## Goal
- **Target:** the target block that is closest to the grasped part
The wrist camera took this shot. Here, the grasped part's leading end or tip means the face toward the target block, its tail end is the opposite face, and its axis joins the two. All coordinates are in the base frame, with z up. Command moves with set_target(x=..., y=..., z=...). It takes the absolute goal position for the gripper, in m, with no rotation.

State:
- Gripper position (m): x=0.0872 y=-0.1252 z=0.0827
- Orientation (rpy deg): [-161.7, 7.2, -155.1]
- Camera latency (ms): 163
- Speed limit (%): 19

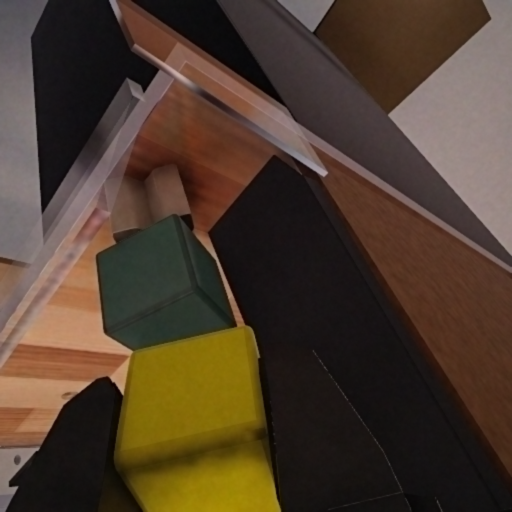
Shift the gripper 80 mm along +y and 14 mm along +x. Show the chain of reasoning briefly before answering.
Now at x=0.0872 y=-0.1252 z=0.0827
Move by x=0.0140 y=0.0800 z=0.0000
x: 0.0872 + 0.0140 = 0.1012
y: -0.1252 + 0.0800 = -0.0452
z: 0.0827 + 0.0000 = 0.0827
So: set_target(x=0.1012, y=-0.0452, z=0.0827)
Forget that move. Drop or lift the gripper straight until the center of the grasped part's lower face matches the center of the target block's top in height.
set_target(x=0.0872, y=-0.1252, z=0.0568)
